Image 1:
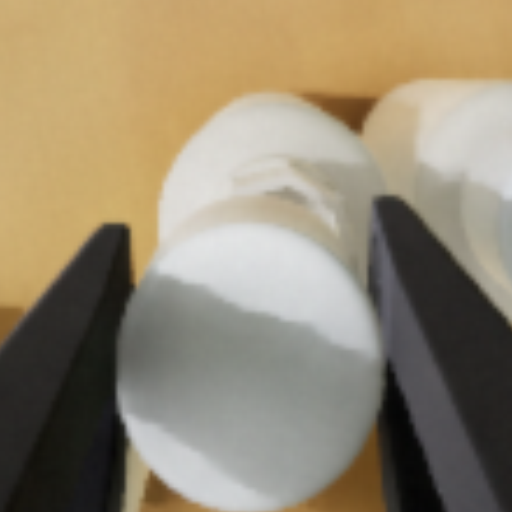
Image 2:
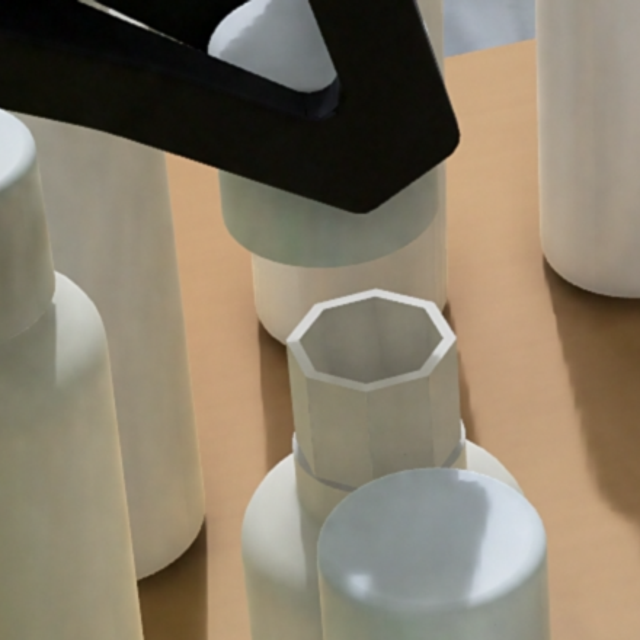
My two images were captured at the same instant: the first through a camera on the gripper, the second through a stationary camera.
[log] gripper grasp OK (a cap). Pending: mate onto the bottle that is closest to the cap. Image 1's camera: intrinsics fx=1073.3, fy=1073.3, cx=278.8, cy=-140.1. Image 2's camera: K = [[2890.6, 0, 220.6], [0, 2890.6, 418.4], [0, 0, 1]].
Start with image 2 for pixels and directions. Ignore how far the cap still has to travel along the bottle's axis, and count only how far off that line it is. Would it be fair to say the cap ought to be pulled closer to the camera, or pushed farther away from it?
pulled
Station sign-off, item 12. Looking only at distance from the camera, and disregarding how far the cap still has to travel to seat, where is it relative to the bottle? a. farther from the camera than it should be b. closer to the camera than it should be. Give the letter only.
a
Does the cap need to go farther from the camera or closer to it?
Closer to the camera, by 3 mm.
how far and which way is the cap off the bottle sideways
3 mm left
